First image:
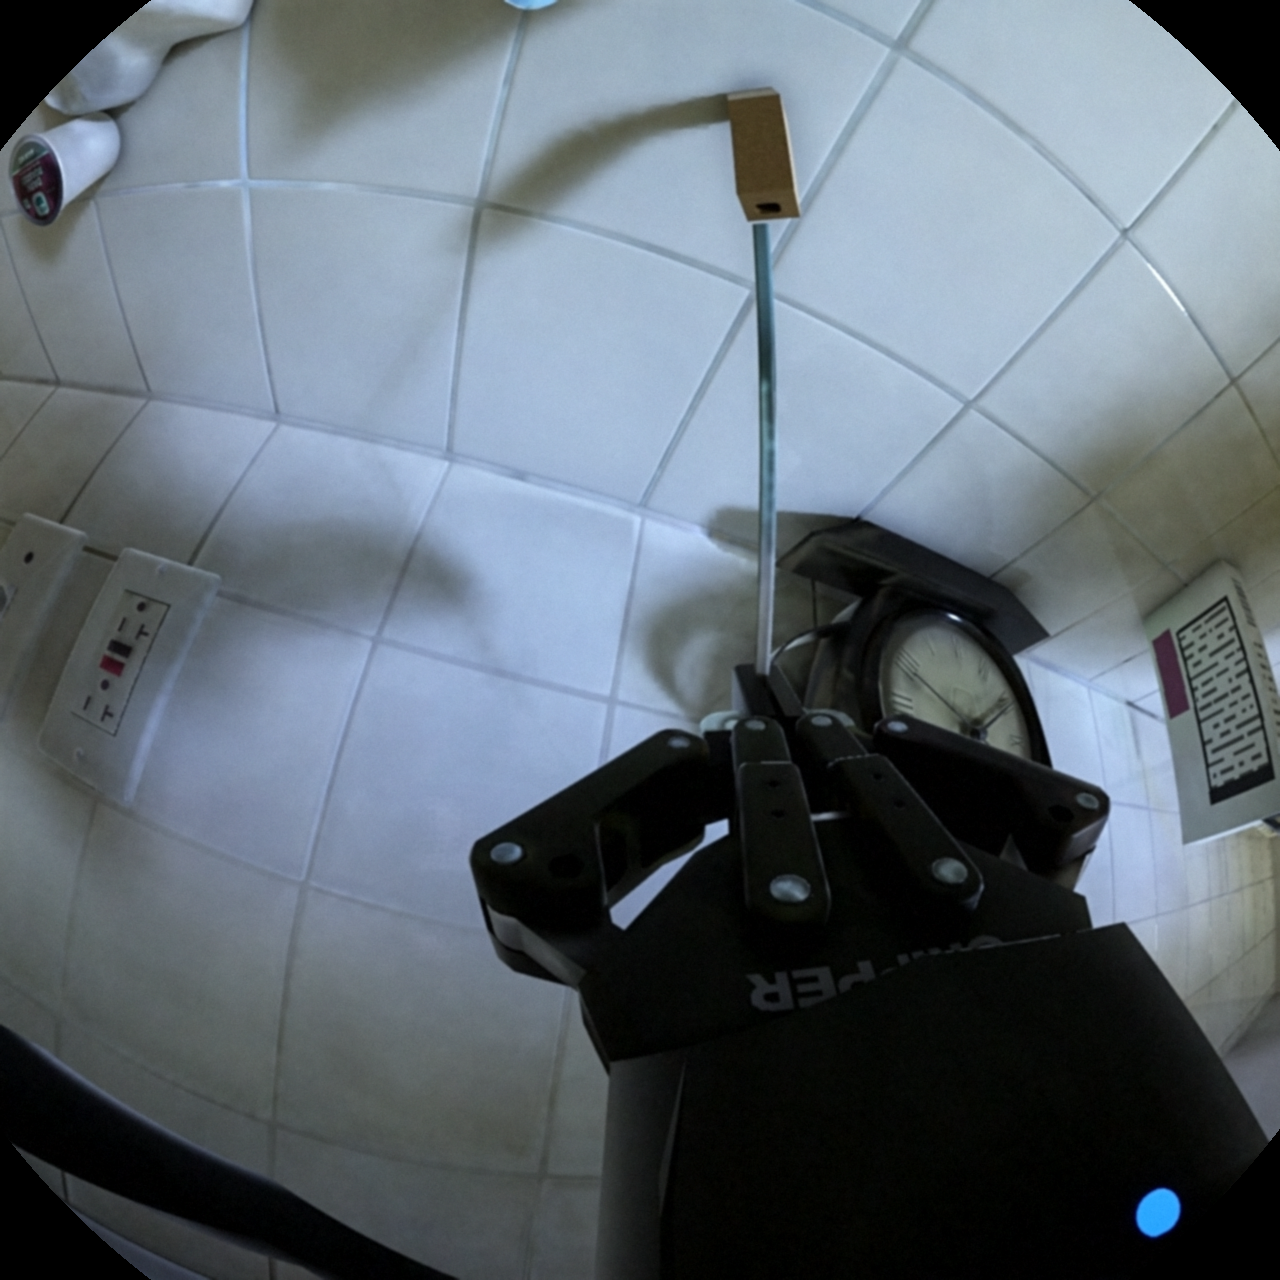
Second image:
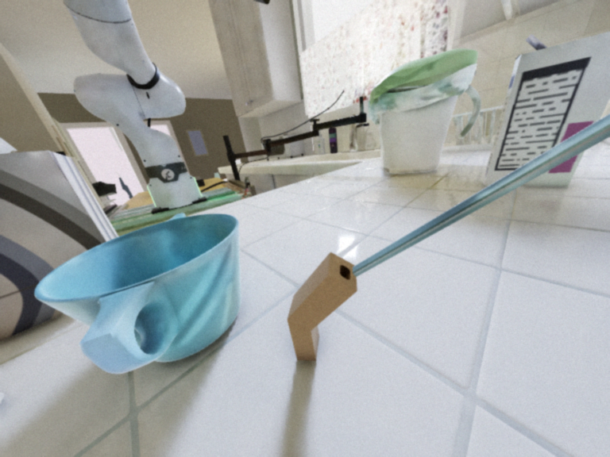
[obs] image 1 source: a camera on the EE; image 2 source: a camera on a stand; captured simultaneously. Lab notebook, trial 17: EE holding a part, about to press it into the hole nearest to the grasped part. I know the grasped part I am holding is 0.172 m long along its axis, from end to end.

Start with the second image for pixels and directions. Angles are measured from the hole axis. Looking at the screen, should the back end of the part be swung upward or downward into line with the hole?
upward
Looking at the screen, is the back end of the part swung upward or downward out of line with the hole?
downward
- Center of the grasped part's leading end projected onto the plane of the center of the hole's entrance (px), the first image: (759, 212)
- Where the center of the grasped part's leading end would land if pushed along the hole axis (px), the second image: (348, 278)
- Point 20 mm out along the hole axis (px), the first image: (773, 269)
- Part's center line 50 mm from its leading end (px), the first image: (767, 404)
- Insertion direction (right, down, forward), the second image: [-0.47, 0.70, 0.53]
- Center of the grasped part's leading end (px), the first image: (760, 225)
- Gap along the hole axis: 4.5 mm
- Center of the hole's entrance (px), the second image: (345, 272)
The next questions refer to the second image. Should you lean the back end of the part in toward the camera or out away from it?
toward
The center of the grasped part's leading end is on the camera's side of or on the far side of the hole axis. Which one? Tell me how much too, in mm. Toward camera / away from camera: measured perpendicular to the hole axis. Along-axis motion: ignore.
Camera's side, 1.3 mm
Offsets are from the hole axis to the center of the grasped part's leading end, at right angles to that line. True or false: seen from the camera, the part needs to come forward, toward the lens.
False
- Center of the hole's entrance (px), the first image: (767, 208)
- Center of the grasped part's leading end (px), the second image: (354, 271)
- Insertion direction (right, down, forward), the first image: [0.00, -0.99, -0.15]
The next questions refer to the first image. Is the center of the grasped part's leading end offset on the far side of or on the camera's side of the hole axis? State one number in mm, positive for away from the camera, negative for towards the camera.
1.8
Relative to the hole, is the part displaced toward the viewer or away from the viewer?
Away from the viewer
